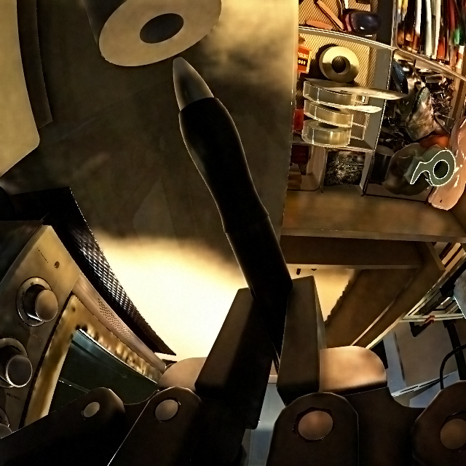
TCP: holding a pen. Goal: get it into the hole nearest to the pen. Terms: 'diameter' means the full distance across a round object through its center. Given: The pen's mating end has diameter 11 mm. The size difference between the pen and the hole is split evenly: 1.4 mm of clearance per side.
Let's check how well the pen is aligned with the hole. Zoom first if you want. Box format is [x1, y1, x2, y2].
[70, 0, 290, 220]
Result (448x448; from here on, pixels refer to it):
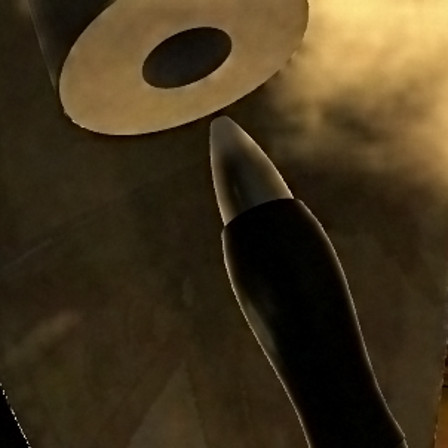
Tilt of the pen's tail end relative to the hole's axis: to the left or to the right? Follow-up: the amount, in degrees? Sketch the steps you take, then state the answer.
Leading end at (219, 120)
30 mm back along its center line: (301, 316)
If it were straight, that would be at (310, 314)
The difference has a component of 9.0 px to the left
At about 8.23 px/mm, that's 9.0 / 8.23 = 1.1 mm
Its tail end leans asin(1.1 / 30) = 2° that way, so its leading end points to the right
Final answer: Left, 2°
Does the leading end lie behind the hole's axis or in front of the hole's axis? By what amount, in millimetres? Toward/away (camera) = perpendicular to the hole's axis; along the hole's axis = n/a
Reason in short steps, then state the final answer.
Leading end at (219, 120), hole at (187, 59)
Gap along the axis ≈ 14.4 mm
Pushed straight in, it lands at (184, 50)
Its miss has a component of 8.6 px toward the viewer
Scale that way ≈ 3.85 px/mm
Offset = 8.6 / 3.85 = 2.2 mm
Final answer: In front, 2.2 mm
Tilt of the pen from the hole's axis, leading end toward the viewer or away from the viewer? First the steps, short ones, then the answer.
If it were straight, the pen would be seen about 60° from end-on
It's seen about 57° from end-on
Its tail end leans 60 - 57 = 3° toward the viewer, so its leading end points away from the viewer
Final answer: Away
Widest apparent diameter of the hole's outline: 96 px
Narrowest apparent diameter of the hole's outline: 52 px
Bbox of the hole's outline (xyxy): [141, 27, 231, 88]
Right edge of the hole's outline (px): (231, 39)
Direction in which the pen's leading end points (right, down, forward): [-0.37, -0.91, -0.20]
